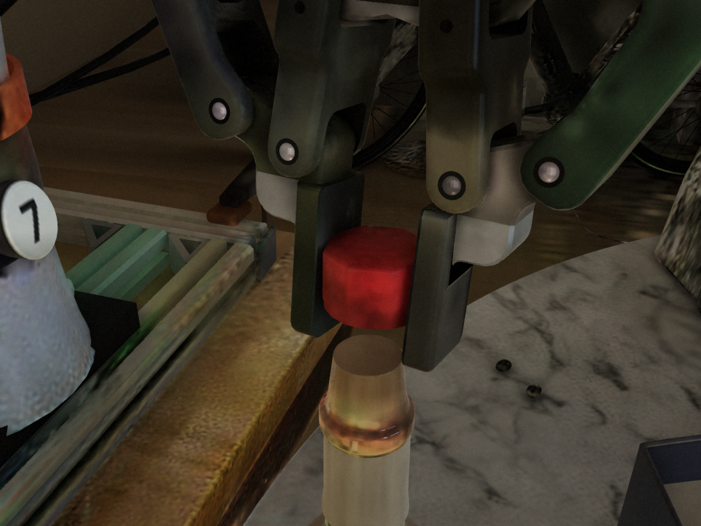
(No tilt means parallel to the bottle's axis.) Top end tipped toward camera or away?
away

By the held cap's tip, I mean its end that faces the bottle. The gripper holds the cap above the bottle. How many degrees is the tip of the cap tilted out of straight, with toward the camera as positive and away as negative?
+3.5°

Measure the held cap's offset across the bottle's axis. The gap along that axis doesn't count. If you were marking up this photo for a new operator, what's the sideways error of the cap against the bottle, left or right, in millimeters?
Right, 1.6 mm

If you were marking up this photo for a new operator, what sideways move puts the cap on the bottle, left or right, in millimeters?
Left, 1.6 mm

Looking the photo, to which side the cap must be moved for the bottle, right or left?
Left

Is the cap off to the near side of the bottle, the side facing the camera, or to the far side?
near

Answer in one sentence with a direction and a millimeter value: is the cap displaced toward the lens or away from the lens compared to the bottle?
It is displaced 9.1 mm toward the lens.
